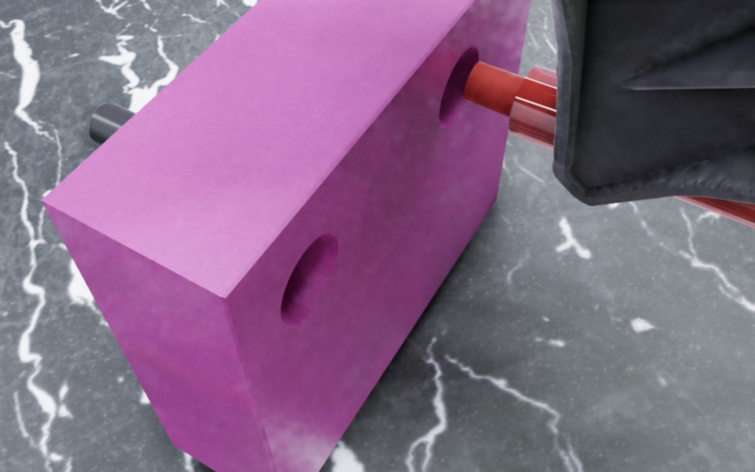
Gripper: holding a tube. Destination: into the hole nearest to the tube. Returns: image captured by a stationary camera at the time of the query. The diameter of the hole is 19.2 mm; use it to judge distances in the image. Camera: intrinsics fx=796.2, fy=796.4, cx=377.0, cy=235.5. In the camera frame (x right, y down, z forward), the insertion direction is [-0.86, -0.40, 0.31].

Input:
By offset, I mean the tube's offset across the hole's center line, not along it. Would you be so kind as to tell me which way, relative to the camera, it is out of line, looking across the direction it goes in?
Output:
Toward the camera
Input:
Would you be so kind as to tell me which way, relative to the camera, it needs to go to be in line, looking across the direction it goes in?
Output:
Away from the camera
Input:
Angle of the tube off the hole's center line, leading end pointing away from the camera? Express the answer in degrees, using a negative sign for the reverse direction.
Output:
1.1
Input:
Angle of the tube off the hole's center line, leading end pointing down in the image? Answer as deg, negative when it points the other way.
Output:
0.6
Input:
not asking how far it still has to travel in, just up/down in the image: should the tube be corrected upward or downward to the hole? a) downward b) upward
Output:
a
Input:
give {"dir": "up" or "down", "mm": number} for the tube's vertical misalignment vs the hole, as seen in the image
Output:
{"dir": "up", "mm": 2.4}
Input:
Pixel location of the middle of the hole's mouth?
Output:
[459, 87]
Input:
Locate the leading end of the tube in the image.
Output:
[473, 81]
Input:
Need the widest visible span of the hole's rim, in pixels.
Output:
87 px
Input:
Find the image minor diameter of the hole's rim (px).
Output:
25 px
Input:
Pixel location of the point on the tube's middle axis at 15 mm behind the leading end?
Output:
[536, 104]
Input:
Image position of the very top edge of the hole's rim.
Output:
[475, 46]
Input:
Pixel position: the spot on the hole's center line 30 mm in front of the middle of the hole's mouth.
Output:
[584, 136]
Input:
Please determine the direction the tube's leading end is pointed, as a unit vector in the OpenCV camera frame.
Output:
[-0.86, -0.40, 0.33]
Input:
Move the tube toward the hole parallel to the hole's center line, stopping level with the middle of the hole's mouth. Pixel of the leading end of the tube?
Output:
[459, 75]
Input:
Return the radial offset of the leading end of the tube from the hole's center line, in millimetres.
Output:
3.9 mm
